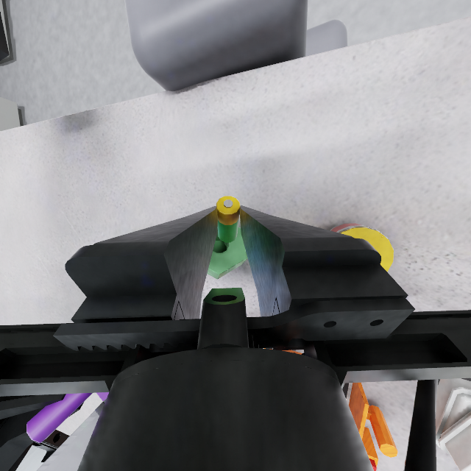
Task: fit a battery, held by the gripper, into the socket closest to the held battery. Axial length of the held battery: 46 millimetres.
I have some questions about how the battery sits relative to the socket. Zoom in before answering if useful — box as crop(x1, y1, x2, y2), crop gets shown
crop(190, 180, 290, 280)
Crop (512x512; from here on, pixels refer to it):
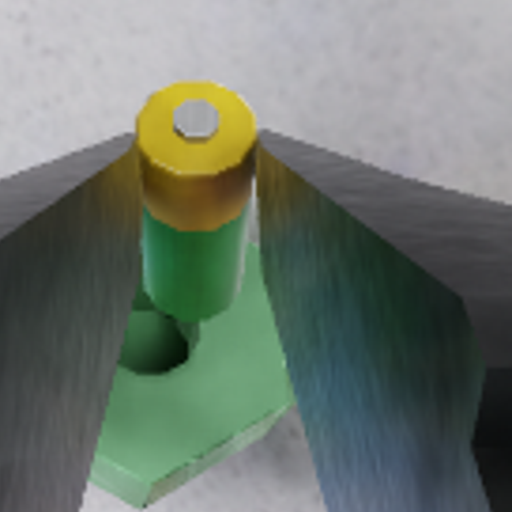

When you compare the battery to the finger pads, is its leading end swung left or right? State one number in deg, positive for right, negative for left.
-3

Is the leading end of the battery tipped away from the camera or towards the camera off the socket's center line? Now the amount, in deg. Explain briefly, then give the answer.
If it were straight, the battery would be seen about 24° from end-on
It's seen about 27° from end-on
Its tail end leans 27 - 24 = 3° away from the camera, so its leading end points towards the camera
So: Towards, 3°

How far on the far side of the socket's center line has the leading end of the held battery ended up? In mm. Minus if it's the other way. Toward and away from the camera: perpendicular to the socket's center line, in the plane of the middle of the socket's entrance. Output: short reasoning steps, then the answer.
Leading end at (192, 280), socket at (149, 325)
Gap along the axis ≈ 18.4 mm
Pushed straight in, it lands at (180, 318)
Its miss has a component of 15.4 px away from the camera
Scale that way ≈ 4.94 px/mm
Offset = 15.4 / 4.94 = 3.1 mm
So: 3.1

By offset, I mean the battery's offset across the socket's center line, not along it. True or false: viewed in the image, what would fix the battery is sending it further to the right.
False

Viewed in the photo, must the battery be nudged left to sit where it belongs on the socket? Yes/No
Yes

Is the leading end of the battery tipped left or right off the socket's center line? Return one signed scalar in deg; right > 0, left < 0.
8

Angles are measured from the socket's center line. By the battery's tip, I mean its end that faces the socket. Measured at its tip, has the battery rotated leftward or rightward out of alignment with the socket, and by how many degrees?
Rightward, 8°

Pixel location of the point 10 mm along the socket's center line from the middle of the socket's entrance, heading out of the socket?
(154, 305)

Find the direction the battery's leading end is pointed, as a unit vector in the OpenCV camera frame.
[-0.05, 0.45, 0.89]
